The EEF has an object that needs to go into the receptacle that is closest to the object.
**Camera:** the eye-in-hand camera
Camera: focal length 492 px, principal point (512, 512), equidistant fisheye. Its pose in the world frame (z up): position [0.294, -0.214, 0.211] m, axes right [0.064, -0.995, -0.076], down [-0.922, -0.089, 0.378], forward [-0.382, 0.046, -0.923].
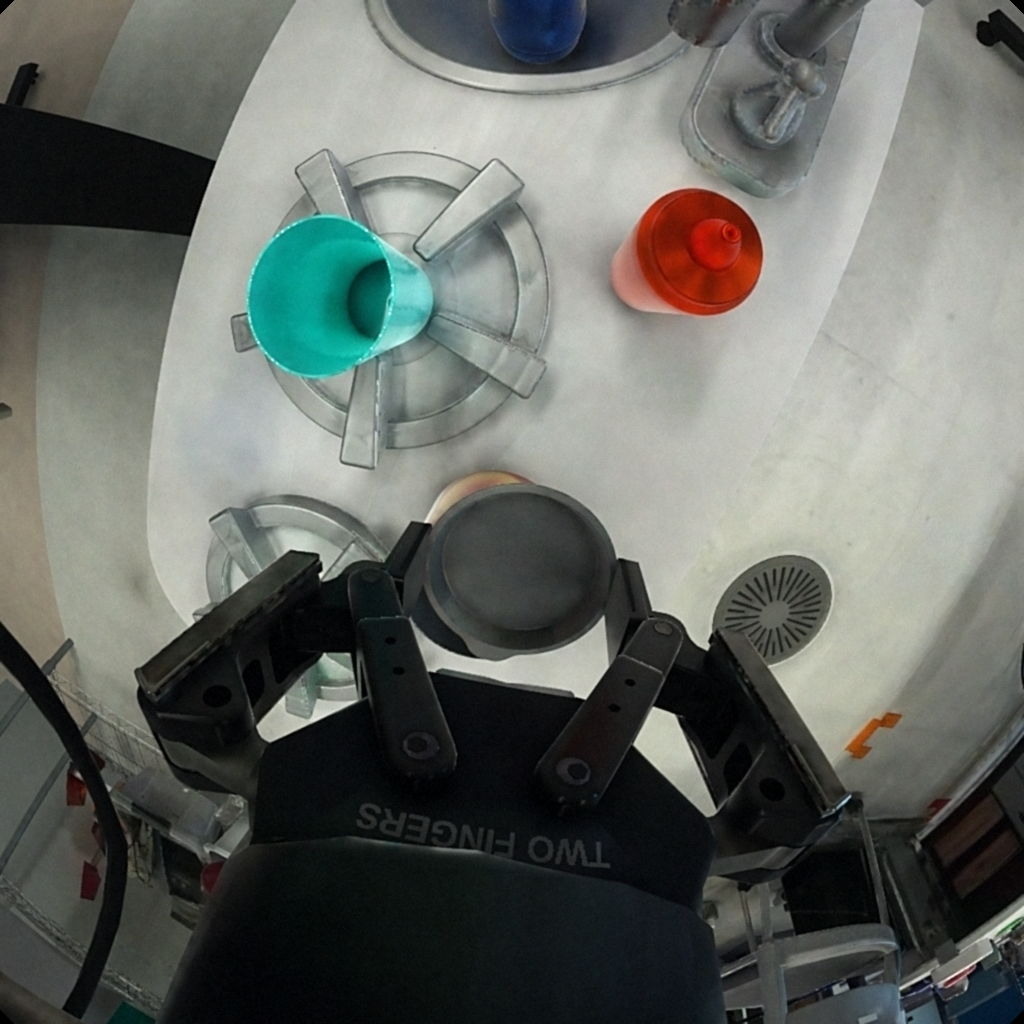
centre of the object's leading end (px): (520, 564)
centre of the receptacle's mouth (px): (479, 595)
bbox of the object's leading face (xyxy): [439, 488, 601, 630]
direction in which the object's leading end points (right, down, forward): [0.06, -0.38, 0.92]
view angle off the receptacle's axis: 33.0°
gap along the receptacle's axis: 0.0057 m
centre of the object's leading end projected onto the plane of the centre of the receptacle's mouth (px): (520, 557)
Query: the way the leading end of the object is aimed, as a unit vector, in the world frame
[0.00, 0.02, -1.00]
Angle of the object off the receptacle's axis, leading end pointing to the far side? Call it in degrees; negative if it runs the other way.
0.0
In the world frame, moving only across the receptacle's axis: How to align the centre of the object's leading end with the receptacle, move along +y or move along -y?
+y
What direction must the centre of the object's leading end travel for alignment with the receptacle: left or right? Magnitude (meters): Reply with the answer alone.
0.0123 m left
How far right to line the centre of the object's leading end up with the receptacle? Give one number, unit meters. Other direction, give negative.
-0.0123
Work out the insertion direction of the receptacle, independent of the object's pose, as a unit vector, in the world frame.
[0.00, 0.00, -1.00]
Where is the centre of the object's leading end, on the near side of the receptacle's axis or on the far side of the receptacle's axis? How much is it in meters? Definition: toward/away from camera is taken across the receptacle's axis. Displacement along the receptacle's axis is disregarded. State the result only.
0.0195 m to the near side
